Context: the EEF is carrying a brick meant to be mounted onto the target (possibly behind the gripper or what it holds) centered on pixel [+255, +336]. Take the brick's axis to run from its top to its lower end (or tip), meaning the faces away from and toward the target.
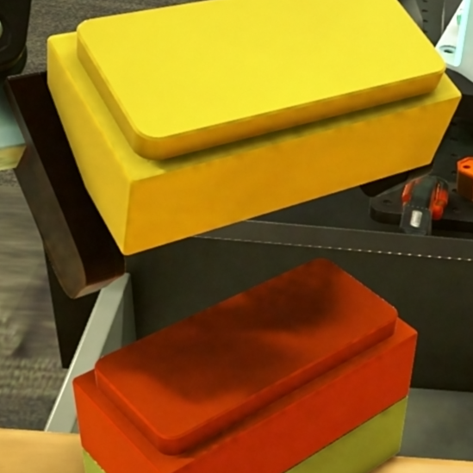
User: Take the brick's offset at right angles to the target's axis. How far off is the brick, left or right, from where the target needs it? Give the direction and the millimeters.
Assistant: 1 mm left
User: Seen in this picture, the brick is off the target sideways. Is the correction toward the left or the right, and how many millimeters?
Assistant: Toward the right, 1 mm
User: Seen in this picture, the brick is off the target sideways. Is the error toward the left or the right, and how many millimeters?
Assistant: Toward the left, 1 mm
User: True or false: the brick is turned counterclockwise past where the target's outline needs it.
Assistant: False
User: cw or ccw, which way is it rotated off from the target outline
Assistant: cw
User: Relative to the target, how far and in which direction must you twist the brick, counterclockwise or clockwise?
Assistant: Twist it 8° counterclockwise.
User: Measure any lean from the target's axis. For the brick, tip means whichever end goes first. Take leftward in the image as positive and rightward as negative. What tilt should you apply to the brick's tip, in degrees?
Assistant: -9°
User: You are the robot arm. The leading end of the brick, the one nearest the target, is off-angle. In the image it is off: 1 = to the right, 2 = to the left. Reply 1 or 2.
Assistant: 2
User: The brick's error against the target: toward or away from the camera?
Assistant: Away
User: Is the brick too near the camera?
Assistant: No
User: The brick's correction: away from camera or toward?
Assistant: Toward the camera.
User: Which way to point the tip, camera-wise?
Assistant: Toward the camera.
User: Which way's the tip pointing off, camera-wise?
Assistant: Away from the camera.
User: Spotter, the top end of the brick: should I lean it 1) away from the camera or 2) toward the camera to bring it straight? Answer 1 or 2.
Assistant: 1
